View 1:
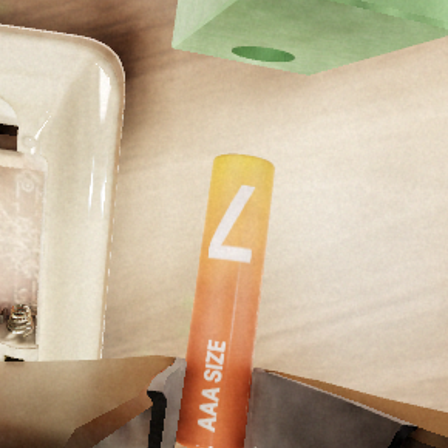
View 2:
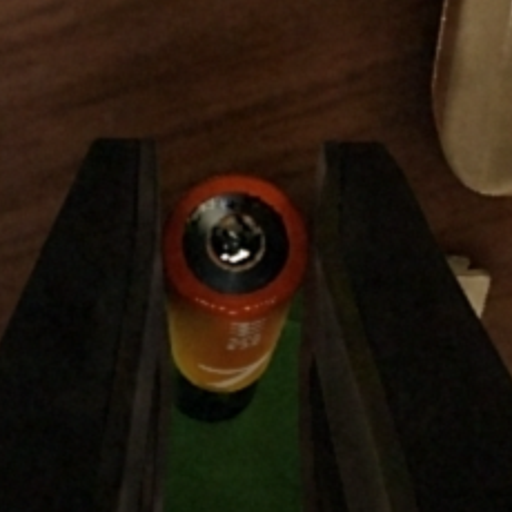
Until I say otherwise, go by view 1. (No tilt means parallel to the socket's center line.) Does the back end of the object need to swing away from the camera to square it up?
Yes
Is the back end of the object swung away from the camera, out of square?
No
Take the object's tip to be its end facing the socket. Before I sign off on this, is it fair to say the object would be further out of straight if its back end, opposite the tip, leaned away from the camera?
No
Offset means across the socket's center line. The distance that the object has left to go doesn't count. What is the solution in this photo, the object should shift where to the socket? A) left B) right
B
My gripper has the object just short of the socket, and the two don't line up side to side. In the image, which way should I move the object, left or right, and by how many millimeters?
Right, 0.7 mm
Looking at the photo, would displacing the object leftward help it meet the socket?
No
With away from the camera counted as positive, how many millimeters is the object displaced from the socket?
-2.9 mm
